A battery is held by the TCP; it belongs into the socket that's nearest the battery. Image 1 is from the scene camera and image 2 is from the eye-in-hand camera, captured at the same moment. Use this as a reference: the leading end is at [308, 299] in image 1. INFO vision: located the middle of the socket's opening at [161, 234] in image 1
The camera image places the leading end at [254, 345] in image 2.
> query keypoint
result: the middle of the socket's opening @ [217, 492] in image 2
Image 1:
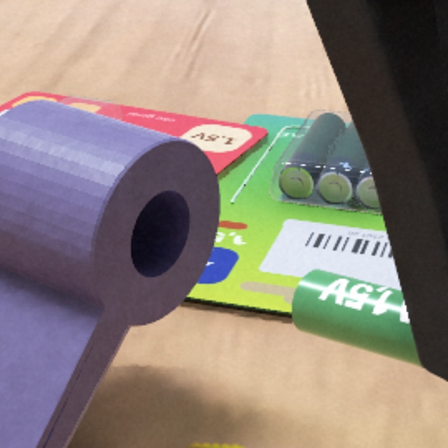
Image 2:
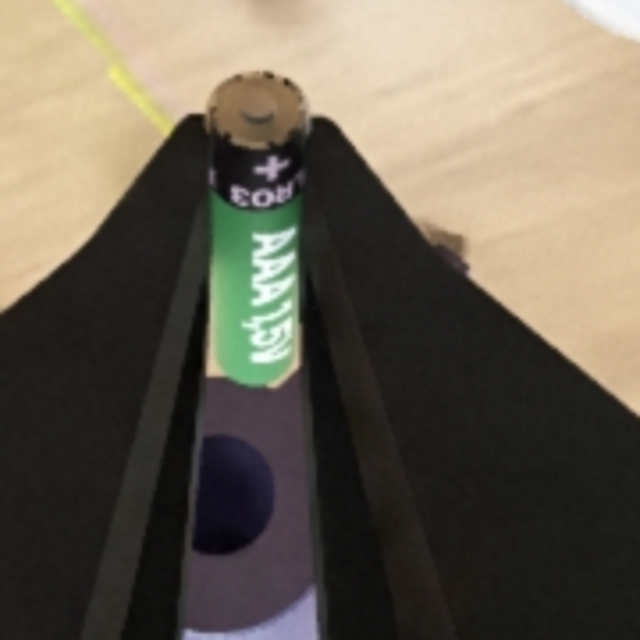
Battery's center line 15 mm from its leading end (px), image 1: [390, 322]
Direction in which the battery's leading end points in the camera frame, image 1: [-0.82, -0.18, 0.55]
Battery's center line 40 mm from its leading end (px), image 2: [257, 130]
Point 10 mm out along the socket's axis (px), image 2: [217, 452]
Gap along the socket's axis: 35 mm
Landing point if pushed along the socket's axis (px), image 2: [251, 496]
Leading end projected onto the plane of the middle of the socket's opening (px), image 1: [143, 241]
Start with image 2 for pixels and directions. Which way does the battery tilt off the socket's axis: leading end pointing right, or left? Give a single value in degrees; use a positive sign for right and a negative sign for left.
0
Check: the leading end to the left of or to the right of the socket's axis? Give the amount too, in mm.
Right, 5 mm
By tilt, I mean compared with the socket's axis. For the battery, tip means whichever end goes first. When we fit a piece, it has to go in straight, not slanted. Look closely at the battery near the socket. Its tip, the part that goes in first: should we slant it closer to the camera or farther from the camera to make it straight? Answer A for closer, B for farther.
A
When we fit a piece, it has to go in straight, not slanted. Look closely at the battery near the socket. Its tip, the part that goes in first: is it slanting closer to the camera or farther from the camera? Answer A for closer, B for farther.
B
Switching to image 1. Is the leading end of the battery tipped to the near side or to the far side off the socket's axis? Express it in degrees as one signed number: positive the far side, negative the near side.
2
